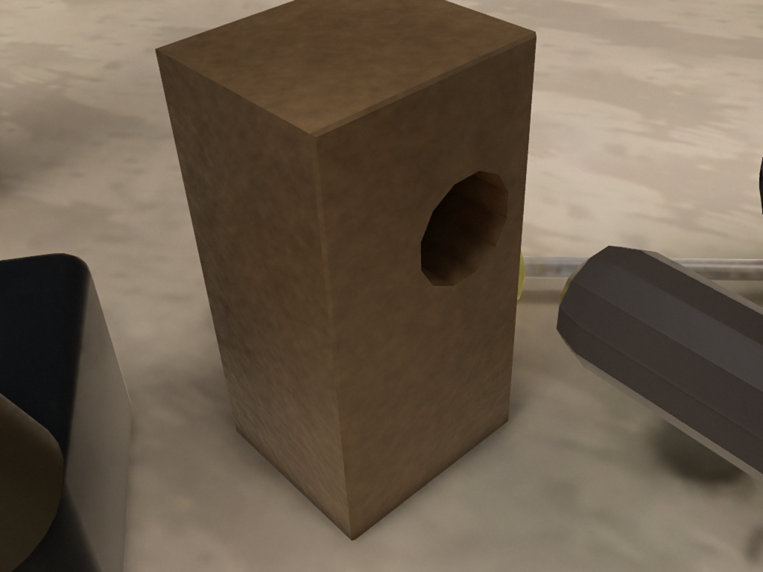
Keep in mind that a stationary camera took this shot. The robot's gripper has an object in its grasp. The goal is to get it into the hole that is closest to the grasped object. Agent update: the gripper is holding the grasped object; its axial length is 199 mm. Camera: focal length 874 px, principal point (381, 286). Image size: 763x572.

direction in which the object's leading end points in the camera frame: [-0.67, -0.45, 0.59]
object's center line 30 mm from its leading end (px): (725, 370)
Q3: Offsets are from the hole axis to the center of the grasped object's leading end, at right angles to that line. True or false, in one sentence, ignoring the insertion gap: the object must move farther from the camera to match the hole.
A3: False, it must not move farther from the camera.
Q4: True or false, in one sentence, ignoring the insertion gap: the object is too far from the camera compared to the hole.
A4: True, it is too far from the camera.
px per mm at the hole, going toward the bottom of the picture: 5.1
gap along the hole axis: 25.7 mm
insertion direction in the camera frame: [-0.67, -0.44, 0.60]
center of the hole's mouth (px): (465, 230)
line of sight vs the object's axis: 65°
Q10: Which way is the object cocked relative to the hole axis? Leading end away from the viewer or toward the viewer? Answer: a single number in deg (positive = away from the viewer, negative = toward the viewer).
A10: -1
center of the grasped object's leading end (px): (578, 287)
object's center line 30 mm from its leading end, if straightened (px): (726, 368)
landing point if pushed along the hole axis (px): (476, 230)
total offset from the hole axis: 3.4 mm
